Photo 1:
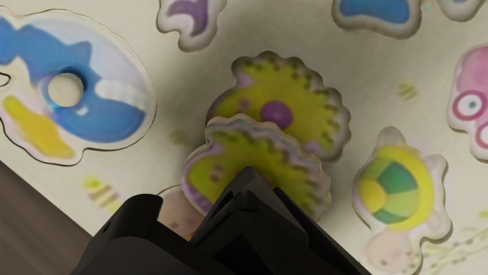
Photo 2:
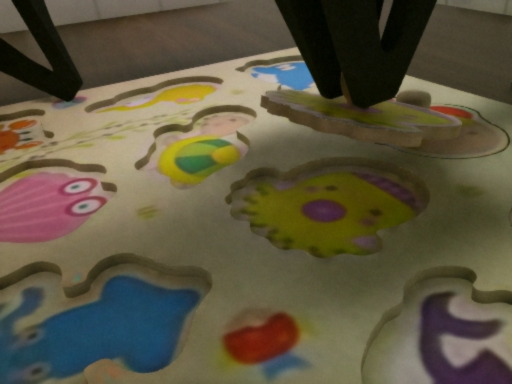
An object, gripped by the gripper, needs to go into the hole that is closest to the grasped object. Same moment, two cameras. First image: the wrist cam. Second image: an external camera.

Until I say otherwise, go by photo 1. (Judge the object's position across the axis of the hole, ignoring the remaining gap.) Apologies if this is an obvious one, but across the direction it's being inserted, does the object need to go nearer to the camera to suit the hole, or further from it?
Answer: nearer
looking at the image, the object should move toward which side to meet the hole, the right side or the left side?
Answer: the right side
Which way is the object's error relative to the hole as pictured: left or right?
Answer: Left
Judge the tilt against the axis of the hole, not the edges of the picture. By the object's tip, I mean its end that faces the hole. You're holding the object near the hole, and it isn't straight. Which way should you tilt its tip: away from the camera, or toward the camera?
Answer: away
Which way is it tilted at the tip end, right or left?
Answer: right
